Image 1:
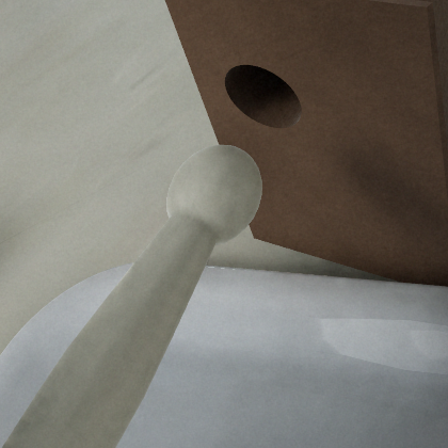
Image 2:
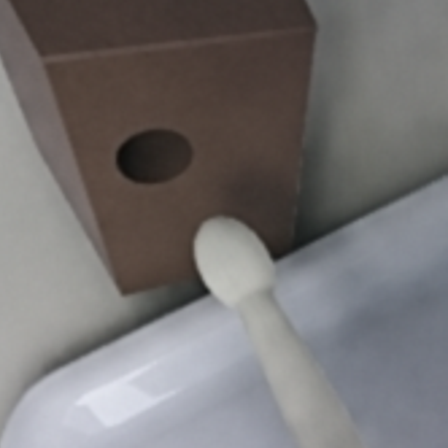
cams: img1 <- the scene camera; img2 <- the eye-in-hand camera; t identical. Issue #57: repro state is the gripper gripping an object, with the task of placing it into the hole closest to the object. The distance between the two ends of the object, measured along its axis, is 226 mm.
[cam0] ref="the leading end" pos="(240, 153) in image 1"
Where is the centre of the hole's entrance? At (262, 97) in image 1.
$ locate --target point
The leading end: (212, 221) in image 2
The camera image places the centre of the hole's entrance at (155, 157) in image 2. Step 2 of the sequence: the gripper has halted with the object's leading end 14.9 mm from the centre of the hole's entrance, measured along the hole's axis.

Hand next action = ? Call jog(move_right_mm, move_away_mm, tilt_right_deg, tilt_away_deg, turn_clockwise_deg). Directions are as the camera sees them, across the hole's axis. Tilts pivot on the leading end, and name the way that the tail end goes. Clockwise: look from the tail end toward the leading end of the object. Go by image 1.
jog(-2.5, 3.6, -3, -2, 0)
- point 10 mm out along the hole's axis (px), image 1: (235, 135)
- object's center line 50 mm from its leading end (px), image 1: (87, 402)
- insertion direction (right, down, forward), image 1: [0.52, -0.74, 0.42]
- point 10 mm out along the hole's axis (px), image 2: (181, 206)
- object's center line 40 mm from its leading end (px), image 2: (308, 402)
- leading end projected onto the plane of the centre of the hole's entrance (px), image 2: (174, 149)
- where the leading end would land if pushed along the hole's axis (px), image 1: (280, 95)
